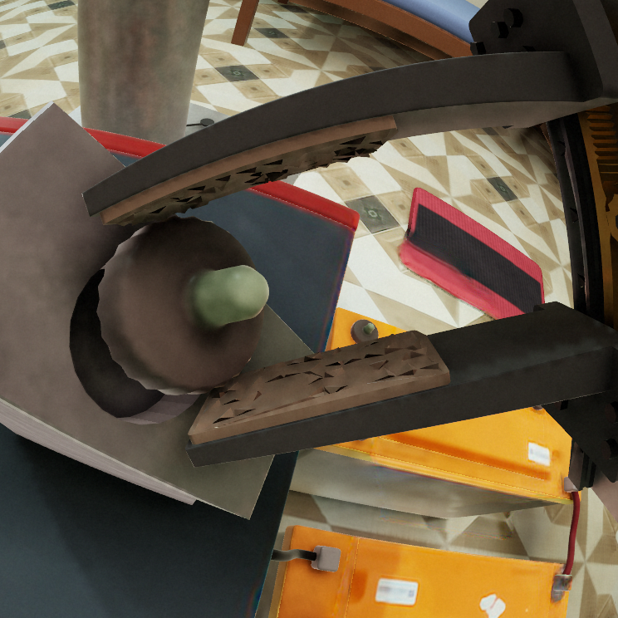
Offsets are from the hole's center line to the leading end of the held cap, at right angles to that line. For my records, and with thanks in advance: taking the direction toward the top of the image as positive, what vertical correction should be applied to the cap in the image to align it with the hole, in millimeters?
-5.2 mm

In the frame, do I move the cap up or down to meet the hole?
down

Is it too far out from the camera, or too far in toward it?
Too far out from the camera, 4.1 mm.

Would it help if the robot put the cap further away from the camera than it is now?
No

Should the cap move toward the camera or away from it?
toward
